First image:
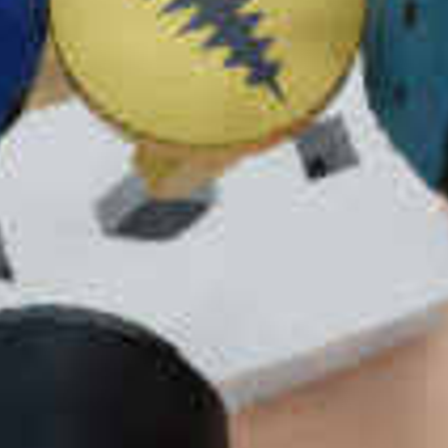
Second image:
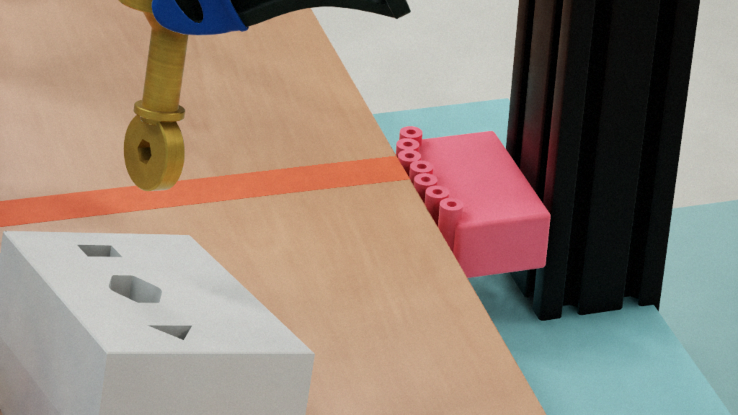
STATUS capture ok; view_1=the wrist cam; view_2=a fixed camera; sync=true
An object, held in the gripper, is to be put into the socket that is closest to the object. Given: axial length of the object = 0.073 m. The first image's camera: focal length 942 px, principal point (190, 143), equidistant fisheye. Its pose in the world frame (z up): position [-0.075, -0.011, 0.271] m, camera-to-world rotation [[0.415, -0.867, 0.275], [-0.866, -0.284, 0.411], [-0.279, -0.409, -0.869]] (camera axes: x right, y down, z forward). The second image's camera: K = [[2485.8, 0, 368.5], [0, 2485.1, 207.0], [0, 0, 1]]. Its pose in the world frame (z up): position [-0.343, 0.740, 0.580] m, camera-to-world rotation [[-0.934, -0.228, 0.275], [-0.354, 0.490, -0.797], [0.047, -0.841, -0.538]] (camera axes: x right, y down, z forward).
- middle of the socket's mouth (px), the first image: (157, 201)
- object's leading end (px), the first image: (205, 161)
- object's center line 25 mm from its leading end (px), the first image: (206, 120)
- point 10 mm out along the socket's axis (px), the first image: (155, 190)
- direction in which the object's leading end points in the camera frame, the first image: [0.01, 0.30, 0.95]
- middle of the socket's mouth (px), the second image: (135, 288)
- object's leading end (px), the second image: (148, 188)
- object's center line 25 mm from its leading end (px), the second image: (157, 121)
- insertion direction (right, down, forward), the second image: [-0.15, 0.95, 0.27]
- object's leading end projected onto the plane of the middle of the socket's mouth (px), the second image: (136, 279)
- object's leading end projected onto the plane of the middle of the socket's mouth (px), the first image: (203, 203)
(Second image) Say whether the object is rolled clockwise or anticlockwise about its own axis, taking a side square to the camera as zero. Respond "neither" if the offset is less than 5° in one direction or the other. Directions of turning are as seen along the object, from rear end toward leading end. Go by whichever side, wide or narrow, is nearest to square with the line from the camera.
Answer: anticlockwise
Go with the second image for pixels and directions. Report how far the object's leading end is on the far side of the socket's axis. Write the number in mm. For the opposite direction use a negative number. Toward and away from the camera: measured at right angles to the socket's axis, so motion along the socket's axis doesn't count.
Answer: +10.7
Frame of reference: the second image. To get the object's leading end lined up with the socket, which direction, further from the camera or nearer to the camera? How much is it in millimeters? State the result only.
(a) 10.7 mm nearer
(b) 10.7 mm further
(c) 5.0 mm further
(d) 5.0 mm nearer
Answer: a
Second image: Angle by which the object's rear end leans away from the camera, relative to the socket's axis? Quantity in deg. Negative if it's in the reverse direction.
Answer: -0.7
